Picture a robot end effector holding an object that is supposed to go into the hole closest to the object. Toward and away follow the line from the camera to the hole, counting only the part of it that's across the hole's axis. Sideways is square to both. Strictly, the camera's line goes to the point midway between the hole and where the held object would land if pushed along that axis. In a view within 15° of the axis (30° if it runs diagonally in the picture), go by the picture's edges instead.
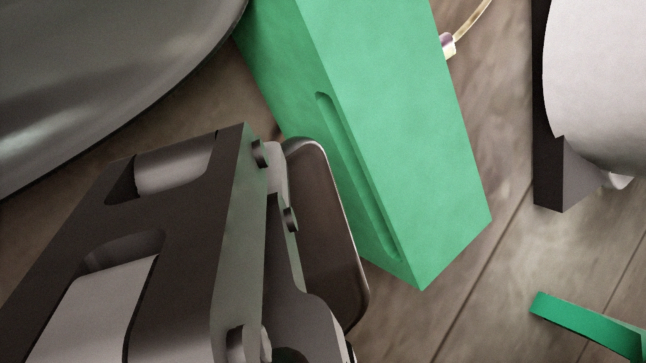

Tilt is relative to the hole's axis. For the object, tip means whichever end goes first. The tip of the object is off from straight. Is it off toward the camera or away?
away
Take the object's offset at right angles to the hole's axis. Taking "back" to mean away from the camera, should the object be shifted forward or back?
forward
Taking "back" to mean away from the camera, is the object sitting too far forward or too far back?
too far back
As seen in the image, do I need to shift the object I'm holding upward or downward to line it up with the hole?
upward
